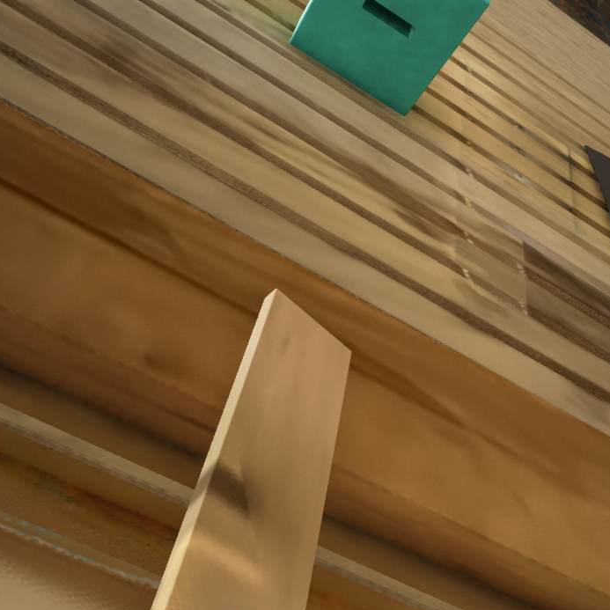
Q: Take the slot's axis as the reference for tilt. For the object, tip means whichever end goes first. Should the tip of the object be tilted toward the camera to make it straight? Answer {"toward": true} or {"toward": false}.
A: {"toward": true}
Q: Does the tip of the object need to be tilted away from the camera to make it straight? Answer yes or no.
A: no
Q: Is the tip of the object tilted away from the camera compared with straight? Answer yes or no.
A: yes
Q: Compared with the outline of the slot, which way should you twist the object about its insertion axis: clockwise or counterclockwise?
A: Twist it counterclockwise.
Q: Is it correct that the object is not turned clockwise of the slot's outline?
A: No
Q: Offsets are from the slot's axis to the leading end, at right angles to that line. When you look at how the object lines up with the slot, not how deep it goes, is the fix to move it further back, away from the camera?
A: Yes
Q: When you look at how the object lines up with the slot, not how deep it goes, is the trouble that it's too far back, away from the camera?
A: No
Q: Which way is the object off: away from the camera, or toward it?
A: toward
